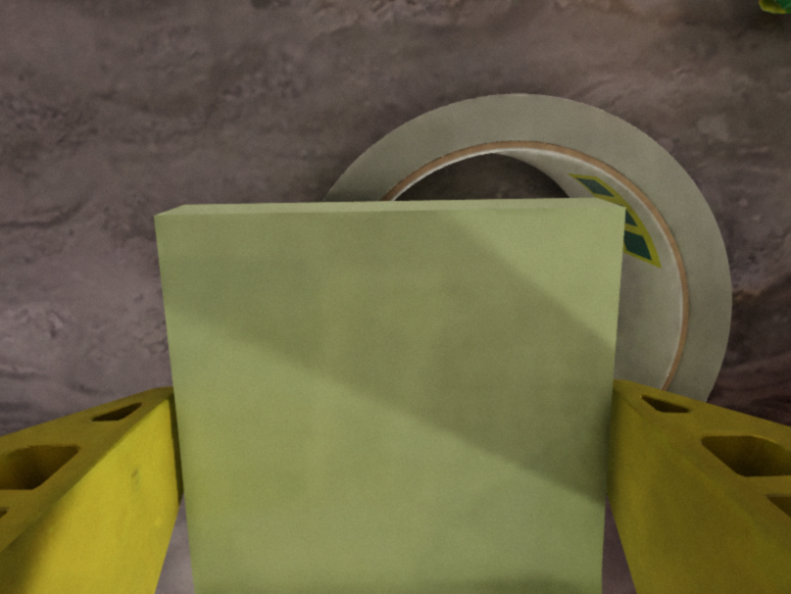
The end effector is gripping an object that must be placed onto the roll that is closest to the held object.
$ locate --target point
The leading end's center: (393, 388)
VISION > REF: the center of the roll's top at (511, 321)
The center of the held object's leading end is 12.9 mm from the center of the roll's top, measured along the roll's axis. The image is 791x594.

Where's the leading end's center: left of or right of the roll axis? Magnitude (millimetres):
Left, 27.9 mm
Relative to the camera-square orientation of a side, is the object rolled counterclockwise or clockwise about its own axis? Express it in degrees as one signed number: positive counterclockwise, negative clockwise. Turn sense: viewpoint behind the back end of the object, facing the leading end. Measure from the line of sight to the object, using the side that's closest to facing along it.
1
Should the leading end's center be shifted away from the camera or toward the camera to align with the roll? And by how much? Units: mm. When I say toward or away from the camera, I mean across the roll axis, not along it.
Toward, 0.2 mm
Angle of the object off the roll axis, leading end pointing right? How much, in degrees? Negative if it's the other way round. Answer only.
2
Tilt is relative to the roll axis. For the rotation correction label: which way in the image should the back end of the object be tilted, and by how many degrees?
Right, 2°
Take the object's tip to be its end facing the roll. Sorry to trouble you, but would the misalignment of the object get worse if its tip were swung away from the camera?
No
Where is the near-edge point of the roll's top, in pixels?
(443, 104)
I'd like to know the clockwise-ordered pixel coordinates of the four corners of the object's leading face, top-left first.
(183, 204), (597, 197), (575, 547), (218, 551)
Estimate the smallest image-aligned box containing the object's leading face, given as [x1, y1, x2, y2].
[183, 197, 597, 551]
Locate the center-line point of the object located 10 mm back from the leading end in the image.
(393, 418)
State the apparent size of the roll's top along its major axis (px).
447 px
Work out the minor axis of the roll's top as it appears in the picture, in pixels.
424 px
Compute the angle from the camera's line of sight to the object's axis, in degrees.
31°
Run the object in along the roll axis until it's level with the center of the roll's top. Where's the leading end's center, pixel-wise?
(393, 360)
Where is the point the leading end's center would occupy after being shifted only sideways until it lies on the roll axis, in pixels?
(528, 344)
